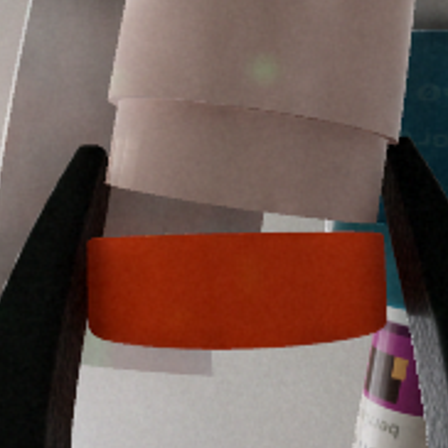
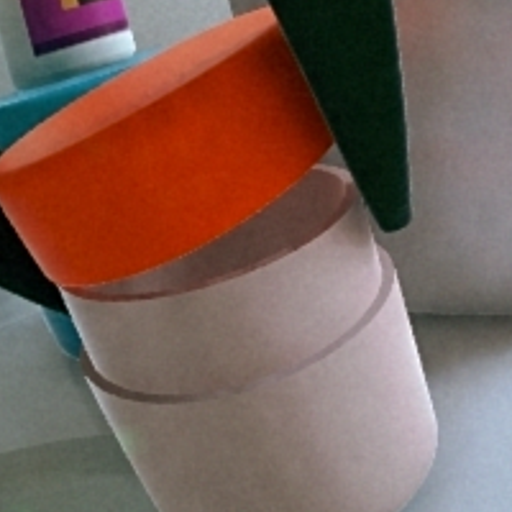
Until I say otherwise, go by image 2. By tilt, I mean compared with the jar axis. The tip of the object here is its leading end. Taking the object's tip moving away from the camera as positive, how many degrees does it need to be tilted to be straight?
-2.1°
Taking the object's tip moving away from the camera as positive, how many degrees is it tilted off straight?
2.1°
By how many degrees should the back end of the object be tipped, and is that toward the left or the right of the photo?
11.9°, toward the right.
